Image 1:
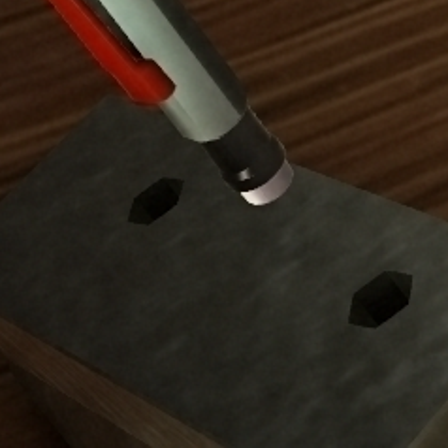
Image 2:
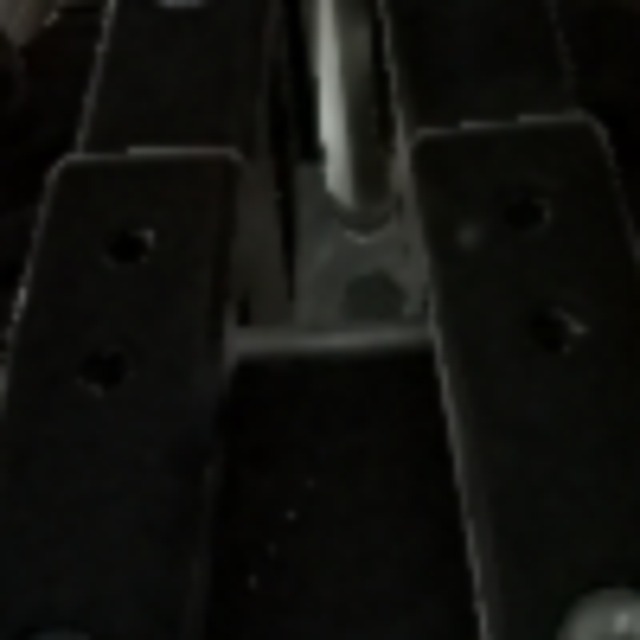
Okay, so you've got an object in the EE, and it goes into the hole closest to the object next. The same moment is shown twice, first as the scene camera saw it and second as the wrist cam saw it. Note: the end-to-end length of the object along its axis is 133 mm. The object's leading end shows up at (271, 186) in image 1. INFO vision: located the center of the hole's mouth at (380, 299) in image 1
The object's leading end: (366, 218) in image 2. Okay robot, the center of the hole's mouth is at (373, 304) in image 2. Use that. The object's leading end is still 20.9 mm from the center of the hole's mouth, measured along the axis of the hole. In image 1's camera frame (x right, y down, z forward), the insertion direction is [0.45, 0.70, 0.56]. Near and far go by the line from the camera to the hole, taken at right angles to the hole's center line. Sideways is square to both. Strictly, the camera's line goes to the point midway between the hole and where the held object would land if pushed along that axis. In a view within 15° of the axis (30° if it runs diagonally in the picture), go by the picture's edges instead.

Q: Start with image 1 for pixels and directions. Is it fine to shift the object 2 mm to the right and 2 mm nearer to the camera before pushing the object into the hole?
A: Yes. It's already straight, so go ahead.
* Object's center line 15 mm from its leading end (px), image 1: (202, 96)
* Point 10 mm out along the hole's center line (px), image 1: (338, 245)
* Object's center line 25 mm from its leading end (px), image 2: (357, 130)
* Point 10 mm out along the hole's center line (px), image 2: (370, 275)
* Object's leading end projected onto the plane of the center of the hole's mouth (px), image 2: (372, 282)
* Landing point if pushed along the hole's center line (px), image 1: (360, 301)
